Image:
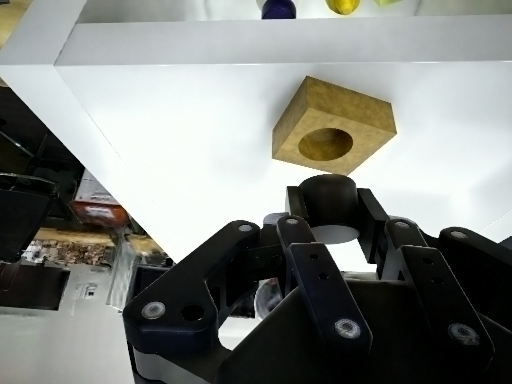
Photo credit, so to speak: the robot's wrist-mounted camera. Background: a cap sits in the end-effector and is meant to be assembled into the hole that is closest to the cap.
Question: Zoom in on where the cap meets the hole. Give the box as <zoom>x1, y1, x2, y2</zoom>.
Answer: <zoom>230, 70, 420, 260</zoom>
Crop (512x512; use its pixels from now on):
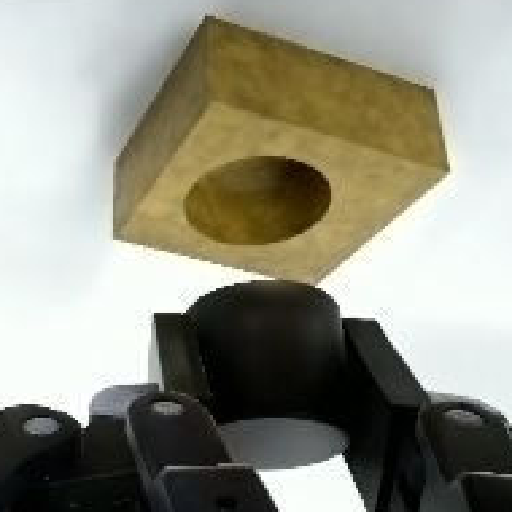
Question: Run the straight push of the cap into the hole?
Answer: Not yet. Shift the cap 0.8 mm to the right and 4.8 mm further from the camera. Then slide it straight in.
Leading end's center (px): (259, 318)
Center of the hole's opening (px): (256, 204)
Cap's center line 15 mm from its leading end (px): (264, 388)
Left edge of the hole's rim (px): (182, 210)
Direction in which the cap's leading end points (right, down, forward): [0.05, -0.89, 0.46]
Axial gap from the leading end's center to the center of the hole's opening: 30.9 mm
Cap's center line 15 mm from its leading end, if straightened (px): (263, 388)
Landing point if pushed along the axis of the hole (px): (251, 191)
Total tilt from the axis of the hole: 1.3 deg
